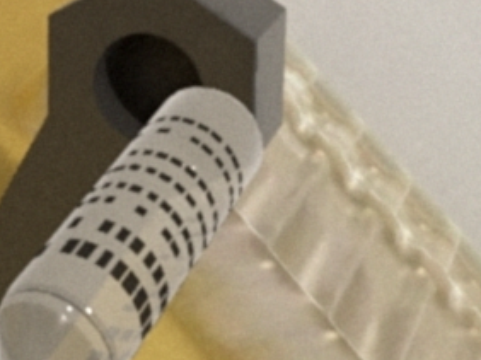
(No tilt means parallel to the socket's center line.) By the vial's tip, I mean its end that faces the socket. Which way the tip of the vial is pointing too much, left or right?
It points too much to the right.

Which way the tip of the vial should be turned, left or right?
It should be turned to the left.

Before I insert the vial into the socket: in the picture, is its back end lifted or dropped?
Dropped

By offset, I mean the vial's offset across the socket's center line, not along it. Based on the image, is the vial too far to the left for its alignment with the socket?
No

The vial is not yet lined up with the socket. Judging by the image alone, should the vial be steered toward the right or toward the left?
Toward the left

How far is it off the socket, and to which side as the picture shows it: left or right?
14.0 mm to the right

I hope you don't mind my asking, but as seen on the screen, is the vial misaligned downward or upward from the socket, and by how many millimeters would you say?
Downward, 2.8 mm
